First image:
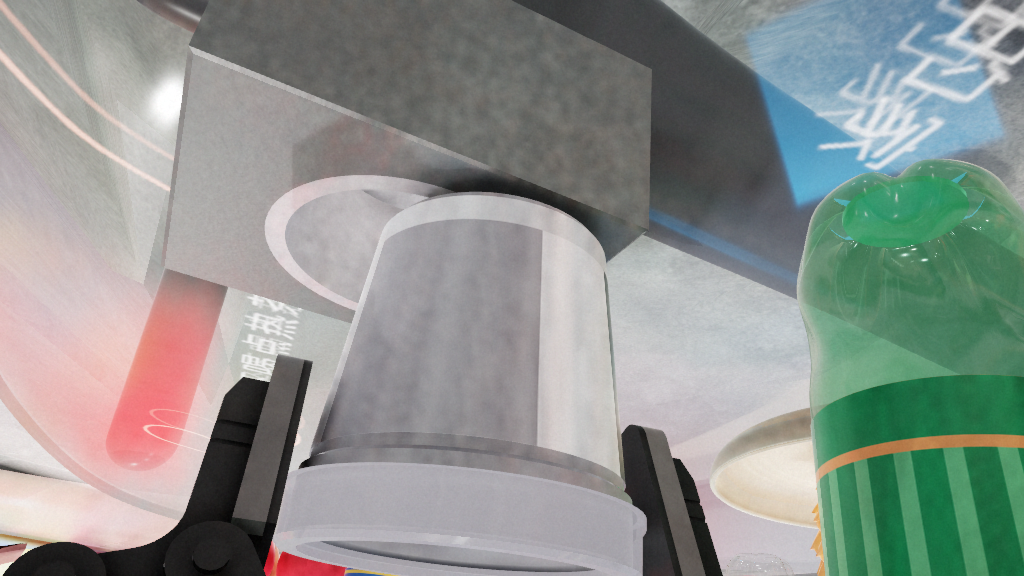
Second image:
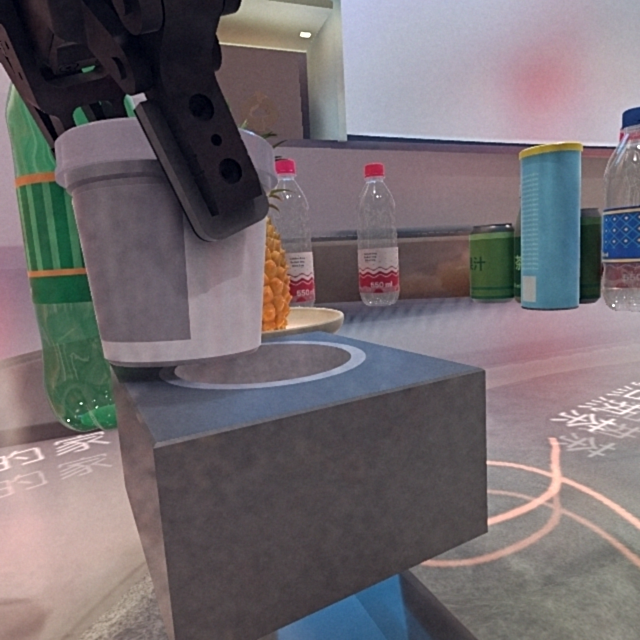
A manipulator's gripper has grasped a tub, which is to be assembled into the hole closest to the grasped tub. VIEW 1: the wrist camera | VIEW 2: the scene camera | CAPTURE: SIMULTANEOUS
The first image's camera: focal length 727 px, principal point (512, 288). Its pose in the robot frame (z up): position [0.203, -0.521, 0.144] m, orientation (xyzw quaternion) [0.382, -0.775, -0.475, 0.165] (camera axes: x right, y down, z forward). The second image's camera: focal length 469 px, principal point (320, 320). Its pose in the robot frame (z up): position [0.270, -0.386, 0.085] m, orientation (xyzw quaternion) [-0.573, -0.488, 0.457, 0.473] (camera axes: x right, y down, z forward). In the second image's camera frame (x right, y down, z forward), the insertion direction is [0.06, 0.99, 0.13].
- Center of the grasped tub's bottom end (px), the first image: (493, 252)
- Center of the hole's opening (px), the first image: (404, 262)
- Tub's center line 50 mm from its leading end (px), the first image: (468, 468)
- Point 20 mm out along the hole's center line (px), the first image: (389, 333)
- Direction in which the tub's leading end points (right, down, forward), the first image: [0.09, -0.89, 0.45]
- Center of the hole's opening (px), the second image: (264, 360)
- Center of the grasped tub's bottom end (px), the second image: (186, 353)
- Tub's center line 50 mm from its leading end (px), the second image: (175, 208)
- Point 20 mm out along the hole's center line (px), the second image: (260, 302)
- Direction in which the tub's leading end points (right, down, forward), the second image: [0.05, 1.00, 0.08]
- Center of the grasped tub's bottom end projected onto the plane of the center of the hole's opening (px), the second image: (187, 363)
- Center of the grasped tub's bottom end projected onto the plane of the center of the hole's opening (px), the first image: (495, 239)
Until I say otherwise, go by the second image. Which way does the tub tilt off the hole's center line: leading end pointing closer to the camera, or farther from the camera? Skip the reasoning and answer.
Closer
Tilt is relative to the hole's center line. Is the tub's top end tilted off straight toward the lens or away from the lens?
Away from the lens, 3 degrees.
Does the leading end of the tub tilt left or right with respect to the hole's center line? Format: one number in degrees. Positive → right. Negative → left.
-1
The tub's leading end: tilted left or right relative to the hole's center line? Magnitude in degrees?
Left, 1°
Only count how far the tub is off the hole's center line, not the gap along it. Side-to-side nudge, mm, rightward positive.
26.3 mm
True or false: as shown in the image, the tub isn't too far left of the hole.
False
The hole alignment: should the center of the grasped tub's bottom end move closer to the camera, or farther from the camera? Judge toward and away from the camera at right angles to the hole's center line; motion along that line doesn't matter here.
Closer
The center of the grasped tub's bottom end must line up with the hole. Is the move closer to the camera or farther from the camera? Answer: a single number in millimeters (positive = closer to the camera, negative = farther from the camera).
7.5
